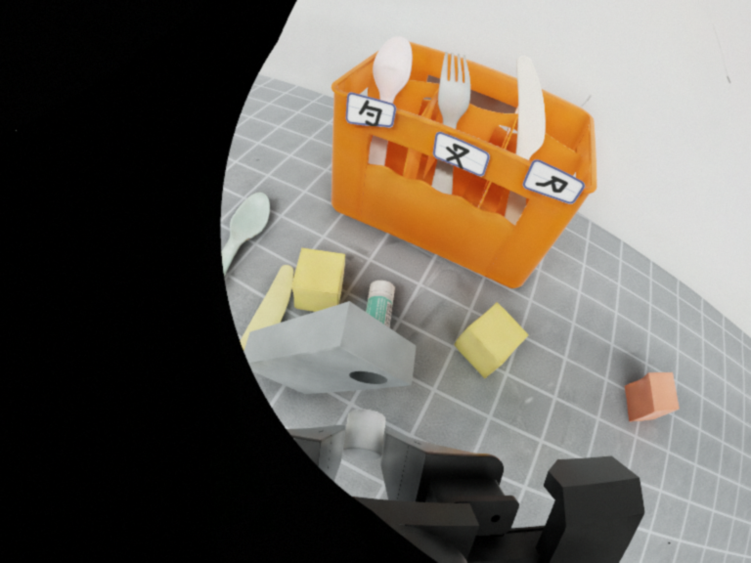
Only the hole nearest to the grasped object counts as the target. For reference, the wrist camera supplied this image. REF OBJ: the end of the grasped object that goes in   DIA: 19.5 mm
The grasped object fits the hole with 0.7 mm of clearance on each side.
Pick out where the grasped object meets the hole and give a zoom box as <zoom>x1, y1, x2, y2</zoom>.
<zoom>300, 360, 430, 490</zoom>
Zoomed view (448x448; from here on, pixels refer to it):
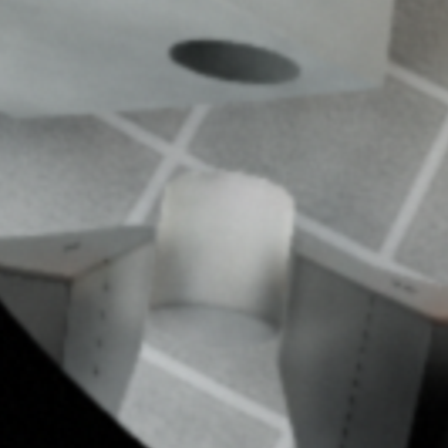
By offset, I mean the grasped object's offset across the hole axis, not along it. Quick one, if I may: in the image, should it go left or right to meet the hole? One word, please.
left
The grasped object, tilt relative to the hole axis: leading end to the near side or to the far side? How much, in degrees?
13° to the far side
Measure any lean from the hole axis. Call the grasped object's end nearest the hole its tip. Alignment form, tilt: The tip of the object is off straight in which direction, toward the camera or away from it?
The tip is off straight by 13° away from the camera.
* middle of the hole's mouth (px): (234, 63)
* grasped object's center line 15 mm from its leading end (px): (216, 289)
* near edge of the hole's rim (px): (237, 42)
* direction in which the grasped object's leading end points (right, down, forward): [0.11, -0.69, 0.72]
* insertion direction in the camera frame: [0.15, -0.83, 0.54]
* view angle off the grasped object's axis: 65°
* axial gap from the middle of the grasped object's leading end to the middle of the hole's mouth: 22 mm
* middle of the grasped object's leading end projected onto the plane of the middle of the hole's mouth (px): (251, 65)
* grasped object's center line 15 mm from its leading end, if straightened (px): (213, 294)
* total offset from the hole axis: 3 mm
